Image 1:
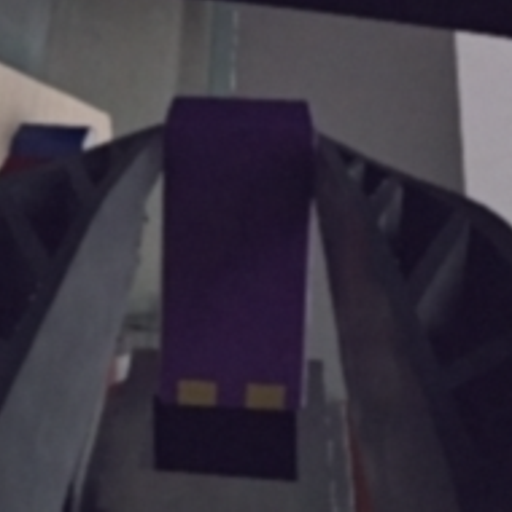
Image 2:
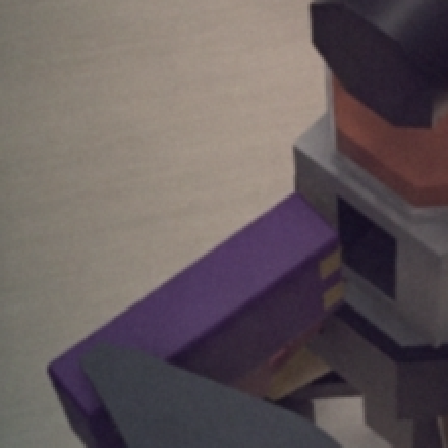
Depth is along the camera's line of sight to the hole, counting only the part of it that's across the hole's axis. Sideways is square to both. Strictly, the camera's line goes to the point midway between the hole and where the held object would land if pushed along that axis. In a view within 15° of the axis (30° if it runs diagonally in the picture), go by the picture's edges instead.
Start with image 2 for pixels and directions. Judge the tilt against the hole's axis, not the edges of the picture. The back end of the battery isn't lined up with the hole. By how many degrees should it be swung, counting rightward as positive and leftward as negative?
+9°
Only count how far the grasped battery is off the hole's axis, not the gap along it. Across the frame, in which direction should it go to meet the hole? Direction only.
right
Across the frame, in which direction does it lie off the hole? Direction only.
left
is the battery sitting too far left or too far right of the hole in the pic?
too far left
